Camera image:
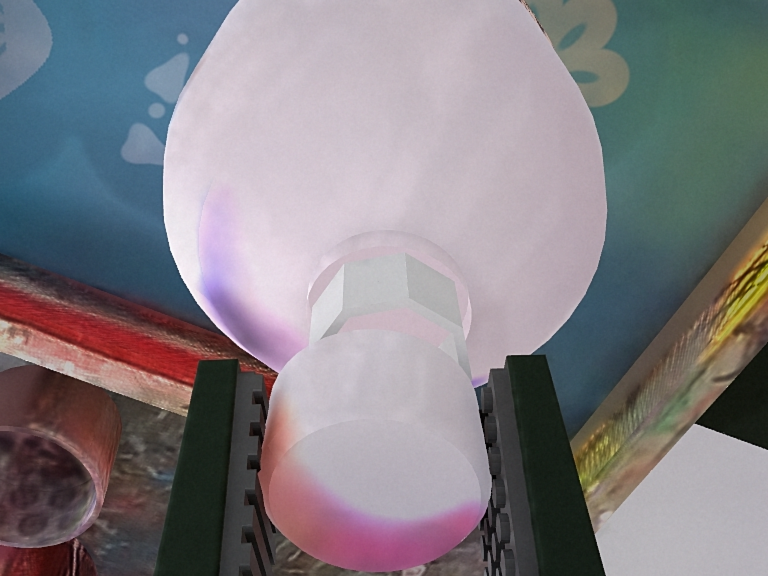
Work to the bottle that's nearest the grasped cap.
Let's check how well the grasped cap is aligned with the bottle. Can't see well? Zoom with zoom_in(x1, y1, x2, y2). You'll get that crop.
zoom_in(140, 170, 530, 560)
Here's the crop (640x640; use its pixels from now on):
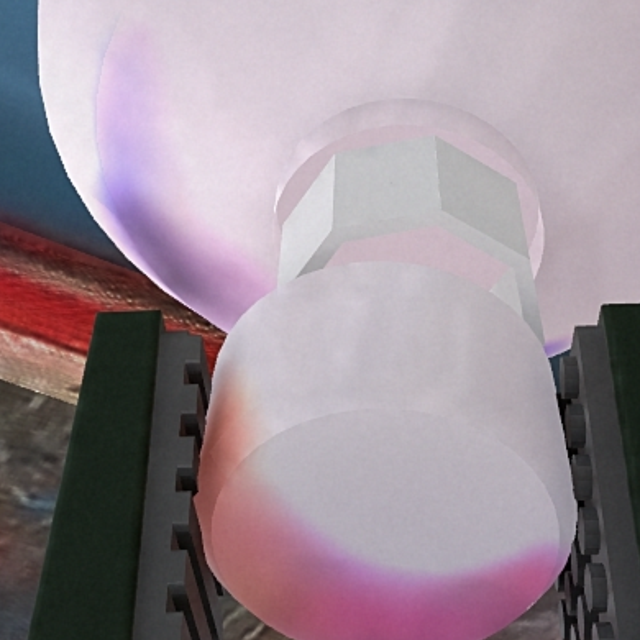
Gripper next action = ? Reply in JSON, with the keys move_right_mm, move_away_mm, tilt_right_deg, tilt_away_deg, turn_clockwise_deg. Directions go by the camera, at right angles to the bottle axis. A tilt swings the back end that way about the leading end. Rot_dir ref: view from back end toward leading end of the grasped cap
{"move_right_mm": 2.5, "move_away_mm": -3.7, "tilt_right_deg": 0, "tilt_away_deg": 2, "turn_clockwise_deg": 0}
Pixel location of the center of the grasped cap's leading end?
(384, 400)
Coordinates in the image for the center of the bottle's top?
(412, 324)
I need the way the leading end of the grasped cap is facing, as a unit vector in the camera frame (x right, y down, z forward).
[-0.03, -0.49, 0.87]
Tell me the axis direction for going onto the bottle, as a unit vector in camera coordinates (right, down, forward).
[-0.02, -0.52, 0.86]
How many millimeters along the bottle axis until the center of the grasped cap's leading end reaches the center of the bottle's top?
5.2 mm
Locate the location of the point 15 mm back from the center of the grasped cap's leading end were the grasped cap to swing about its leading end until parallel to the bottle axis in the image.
(386, 536)
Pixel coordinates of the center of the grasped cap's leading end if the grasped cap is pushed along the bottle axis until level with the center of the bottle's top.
(383, 361)
